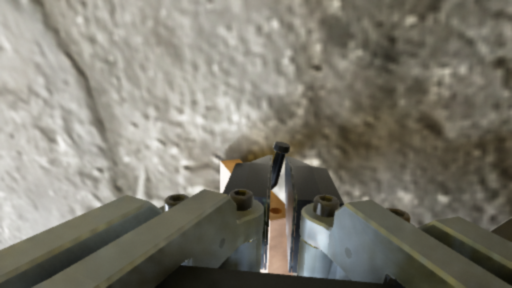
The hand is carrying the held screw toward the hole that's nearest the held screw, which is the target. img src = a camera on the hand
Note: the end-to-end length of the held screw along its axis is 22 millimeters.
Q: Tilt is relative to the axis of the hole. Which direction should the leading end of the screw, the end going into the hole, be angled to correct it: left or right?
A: right

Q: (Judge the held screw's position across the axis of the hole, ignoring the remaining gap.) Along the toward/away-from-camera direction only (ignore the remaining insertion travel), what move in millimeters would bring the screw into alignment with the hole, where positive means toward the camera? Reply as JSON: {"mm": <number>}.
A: {"mm": 10}

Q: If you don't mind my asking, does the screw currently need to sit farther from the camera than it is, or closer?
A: closer

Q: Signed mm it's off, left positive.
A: 3 mm
